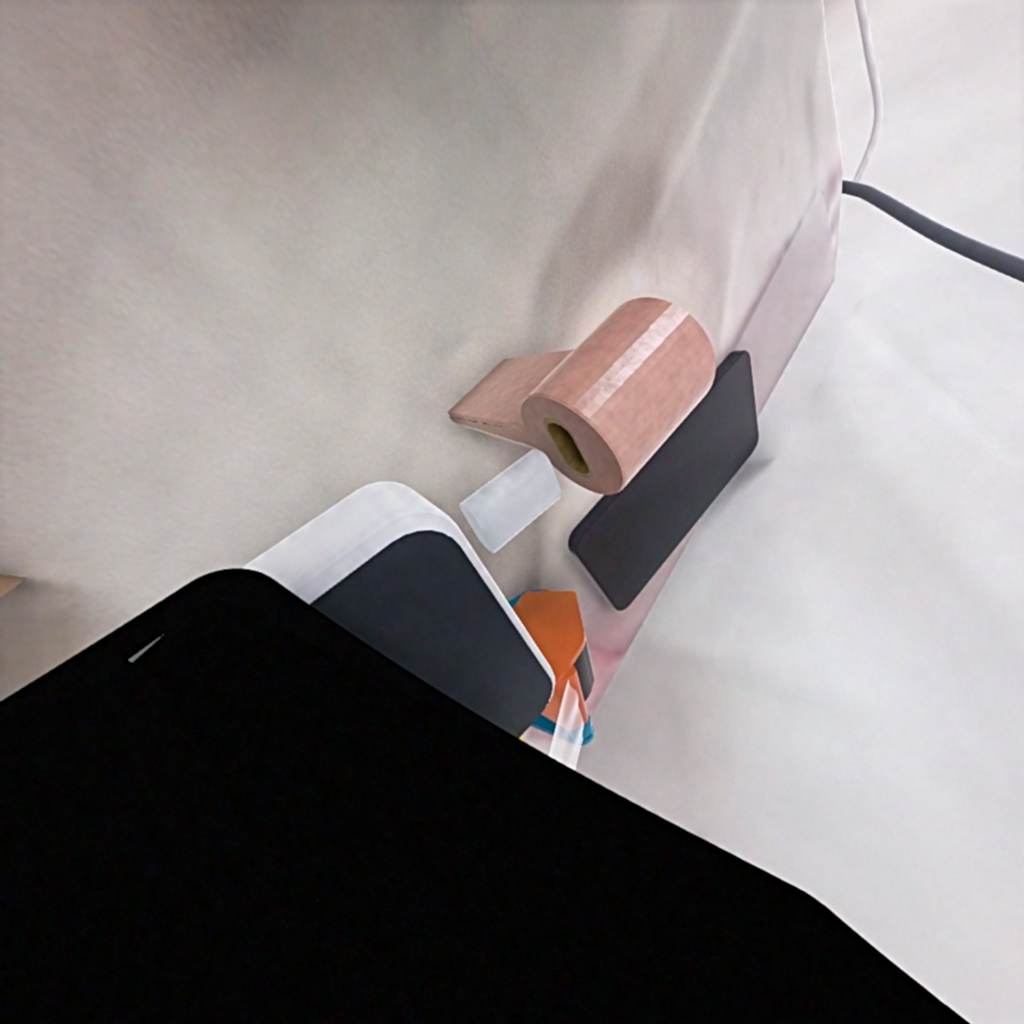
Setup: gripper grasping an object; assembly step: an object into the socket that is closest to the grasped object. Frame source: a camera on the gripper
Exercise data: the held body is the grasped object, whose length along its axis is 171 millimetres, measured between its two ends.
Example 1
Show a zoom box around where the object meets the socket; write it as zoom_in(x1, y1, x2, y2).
zoom_in(350, 380, 680, 710)
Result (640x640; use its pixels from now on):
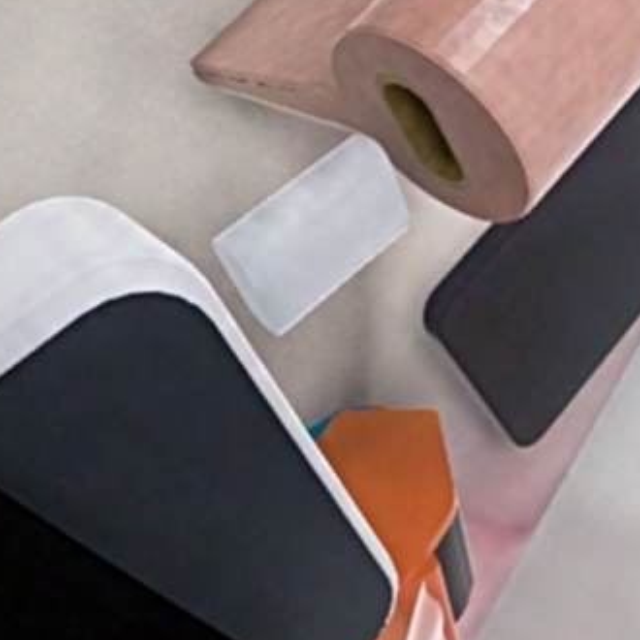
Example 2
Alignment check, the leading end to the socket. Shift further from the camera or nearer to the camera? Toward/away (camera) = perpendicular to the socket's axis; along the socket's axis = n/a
nearer
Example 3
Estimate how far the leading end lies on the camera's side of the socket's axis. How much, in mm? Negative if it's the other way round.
-7.7
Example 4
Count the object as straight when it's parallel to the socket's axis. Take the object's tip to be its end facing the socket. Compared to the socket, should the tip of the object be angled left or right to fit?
Left.
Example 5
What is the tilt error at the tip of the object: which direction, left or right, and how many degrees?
Right, 6.9°
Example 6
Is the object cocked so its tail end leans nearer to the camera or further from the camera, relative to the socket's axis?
nearer
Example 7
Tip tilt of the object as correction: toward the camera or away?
As correction, the tip should be tilted 7.5° toward the camera.
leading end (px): (382, 182)
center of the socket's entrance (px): (423, 134)
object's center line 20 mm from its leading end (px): (258, 282)
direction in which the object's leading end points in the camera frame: [0.74, -0.61, 0.30]
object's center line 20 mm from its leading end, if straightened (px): (270, 299)
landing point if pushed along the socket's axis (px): (407, 155)
